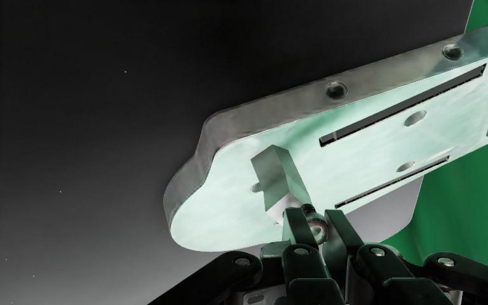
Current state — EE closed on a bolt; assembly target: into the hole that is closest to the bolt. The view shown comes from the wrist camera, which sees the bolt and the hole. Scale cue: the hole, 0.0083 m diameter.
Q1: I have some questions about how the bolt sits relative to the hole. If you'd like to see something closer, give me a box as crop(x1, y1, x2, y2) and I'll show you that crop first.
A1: crop(260, 180, 360, 280)
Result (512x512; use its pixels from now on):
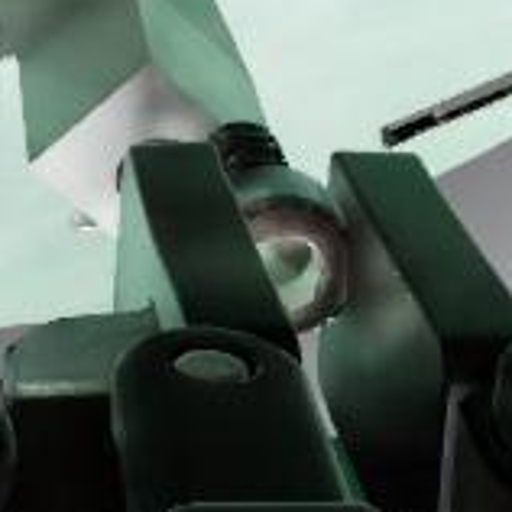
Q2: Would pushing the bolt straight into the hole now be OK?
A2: No. Swing the bolt's rear end 10 degrees further from the camera, pivoting on its leading end. Shift the bolt 0.0073 m to the left. Then slide it straight in.
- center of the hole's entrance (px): [161, 177]
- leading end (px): [241, 160]
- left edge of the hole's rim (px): [116, 188]
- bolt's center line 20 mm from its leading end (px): [275, 252]
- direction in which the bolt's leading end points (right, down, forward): [0.02, -0.22, 0.98]
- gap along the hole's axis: 0.0008 m
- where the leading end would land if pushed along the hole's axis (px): [239, 156]
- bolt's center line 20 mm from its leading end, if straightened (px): [278, 289]
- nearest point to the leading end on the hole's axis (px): [162, 182]
